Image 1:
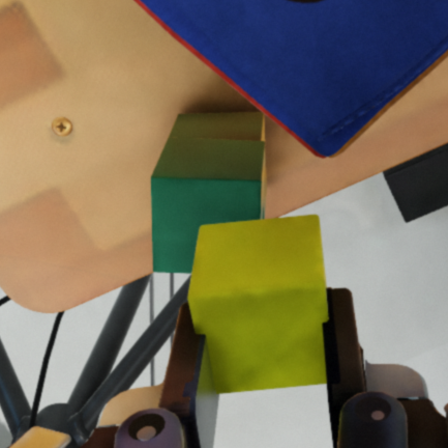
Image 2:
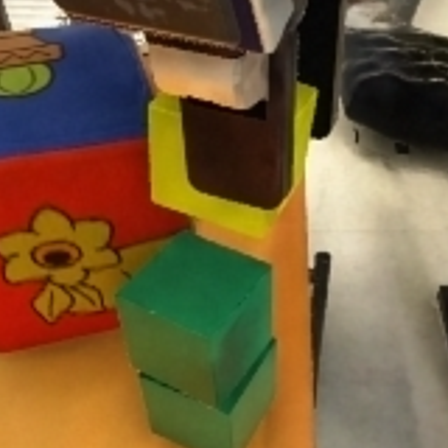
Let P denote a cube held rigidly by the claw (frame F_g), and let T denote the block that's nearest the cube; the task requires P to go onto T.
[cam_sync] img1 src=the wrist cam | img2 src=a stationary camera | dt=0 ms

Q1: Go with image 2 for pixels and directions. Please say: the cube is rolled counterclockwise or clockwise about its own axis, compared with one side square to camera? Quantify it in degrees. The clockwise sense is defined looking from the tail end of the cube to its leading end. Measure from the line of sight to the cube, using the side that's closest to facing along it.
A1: Clockwise, 22°
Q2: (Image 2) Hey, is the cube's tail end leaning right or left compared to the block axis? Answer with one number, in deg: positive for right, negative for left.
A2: 6
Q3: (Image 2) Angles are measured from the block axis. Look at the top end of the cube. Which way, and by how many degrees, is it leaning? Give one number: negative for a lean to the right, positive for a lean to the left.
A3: -6°
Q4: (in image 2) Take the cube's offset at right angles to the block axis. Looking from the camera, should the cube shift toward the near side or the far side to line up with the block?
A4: Near side
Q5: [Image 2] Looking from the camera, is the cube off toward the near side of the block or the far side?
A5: Far side
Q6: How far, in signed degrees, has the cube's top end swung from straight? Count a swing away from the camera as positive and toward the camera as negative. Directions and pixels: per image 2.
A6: -3°
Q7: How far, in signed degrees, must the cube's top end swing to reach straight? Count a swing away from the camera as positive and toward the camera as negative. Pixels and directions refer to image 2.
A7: +3°
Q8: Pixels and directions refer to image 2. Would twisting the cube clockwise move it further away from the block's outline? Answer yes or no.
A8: No
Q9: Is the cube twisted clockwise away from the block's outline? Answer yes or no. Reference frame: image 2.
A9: No
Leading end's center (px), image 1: [266, 266]
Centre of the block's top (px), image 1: [205, 228]
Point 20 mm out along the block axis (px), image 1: [196, 267]
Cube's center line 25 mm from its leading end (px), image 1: [265, 337]
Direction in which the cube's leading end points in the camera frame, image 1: [-0.04, -0.46, 0.89]
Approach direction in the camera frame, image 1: [-0.02, -0.36, 0.93]
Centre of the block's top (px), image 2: [195, 278]
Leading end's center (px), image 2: [230, 189]
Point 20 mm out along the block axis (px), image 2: [188, 215]
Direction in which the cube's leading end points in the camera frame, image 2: [-0.13, 0.72, 0.68]
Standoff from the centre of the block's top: 17.2 mm
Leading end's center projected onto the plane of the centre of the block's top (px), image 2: [233, 241]
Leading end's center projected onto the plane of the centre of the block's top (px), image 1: [268, 232]
